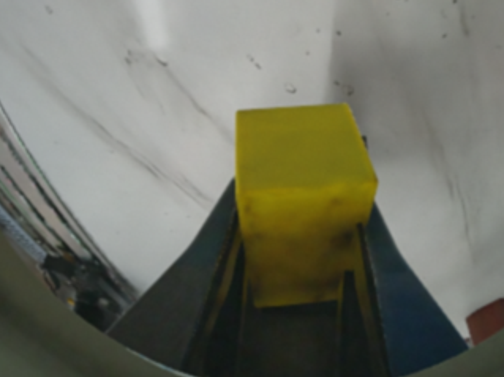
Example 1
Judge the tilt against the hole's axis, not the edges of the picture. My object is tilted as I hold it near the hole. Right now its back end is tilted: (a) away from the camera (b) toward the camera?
a
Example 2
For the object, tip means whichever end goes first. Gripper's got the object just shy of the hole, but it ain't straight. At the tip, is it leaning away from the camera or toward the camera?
Toward
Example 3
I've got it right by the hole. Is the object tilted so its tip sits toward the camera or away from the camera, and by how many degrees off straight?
Tip toward the camera, 7°
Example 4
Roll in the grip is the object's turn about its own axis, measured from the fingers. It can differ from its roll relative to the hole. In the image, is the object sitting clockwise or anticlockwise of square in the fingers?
anticlockwise
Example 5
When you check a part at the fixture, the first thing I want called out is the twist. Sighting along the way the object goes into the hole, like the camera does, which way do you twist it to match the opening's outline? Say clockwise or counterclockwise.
clockwise
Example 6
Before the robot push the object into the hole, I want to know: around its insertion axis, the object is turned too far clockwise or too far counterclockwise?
Too far counterclockwise
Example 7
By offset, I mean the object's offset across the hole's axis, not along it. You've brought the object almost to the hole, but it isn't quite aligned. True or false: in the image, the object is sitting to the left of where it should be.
True
